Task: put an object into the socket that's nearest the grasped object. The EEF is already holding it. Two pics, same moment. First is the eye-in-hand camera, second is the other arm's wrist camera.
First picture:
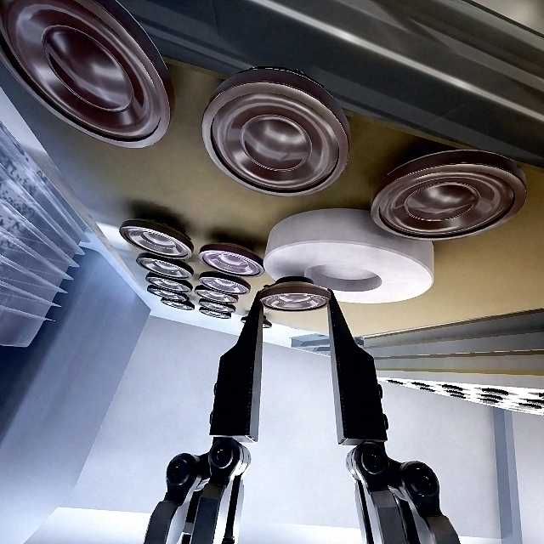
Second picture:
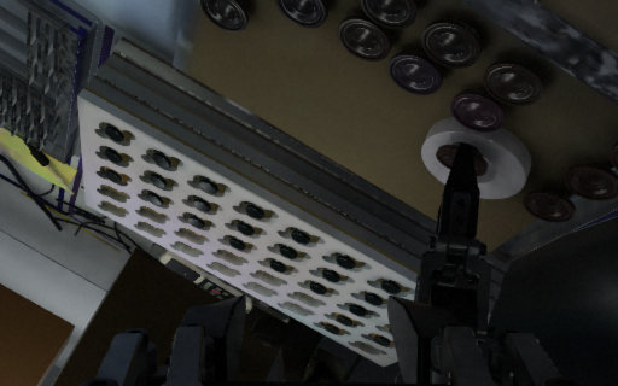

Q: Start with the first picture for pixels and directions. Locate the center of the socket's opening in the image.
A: (341, 279)

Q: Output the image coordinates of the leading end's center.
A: (294, 281)

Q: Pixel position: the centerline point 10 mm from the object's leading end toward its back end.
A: (294, 302)

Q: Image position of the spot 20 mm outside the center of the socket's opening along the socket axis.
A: (336, 324)

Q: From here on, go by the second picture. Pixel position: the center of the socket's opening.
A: (471, 167)

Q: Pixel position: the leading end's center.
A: (466, 149)

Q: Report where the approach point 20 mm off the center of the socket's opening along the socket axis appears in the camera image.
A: (461, 191)

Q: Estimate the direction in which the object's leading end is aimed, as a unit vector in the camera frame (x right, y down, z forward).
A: [0.41, -0.87, 0.28]

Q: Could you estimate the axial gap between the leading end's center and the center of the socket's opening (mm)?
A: 2 mm

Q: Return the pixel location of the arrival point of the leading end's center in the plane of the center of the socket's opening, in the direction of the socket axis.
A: (467, 146)

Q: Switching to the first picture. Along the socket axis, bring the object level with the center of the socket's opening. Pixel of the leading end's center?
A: (295, 277)

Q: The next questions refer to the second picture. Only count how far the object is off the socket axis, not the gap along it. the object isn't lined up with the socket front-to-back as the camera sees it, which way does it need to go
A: back, away from the camera

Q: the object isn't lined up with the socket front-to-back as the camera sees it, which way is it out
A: forward, toward the camera

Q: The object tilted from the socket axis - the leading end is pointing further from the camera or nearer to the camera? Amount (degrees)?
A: Nearer, 10°

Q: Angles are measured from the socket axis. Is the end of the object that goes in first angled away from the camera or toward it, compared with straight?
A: toward

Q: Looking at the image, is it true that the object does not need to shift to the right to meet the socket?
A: No

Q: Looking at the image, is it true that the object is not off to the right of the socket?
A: Yes

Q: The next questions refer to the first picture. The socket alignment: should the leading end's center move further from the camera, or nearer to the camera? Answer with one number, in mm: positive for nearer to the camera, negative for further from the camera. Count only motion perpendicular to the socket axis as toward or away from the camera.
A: +7

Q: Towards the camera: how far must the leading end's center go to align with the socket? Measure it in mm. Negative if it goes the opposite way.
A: +7

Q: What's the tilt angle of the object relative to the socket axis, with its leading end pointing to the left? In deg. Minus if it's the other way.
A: +10
